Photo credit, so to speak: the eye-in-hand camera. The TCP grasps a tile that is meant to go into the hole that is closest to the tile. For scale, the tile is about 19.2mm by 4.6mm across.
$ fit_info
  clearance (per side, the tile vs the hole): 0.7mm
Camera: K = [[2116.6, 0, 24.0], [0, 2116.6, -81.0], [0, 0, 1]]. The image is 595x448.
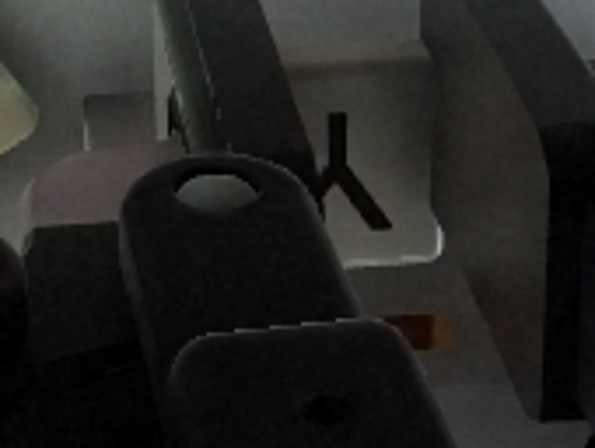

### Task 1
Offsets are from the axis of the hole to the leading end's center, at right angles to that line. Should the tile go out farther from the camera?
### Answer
Yes

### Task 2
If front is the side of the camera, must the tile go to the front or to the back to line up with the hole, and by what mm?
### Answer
To the back, 2.7 mm.

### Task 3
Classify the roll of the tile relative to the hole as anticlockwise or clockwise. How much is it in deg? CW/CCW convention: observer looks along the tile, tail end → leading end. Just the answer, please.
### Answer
1 deg anticlockwise

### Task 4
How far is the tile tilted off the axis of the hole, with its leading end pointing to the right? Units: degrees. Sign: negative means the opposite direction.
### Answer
-1

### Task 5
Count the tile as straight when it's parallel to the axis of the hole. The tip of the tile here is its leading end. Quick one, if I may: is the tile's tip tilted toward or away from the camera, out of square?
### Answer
Away

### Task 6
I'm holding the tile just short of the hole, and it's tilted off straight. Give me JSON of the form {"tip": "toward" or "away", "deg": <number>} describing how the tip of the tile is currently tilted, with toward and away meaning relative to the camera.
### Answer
{"tip": "away", "deg": 2}
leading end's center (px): [327, 260]
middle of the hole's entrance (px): [323, 338]
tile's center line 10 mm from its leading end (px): [328, 154]
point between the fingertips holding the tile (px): [326, 76]
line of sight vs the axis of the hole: 59 deg
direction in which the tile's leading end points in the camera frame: [0.04, 0.93, 0.36]
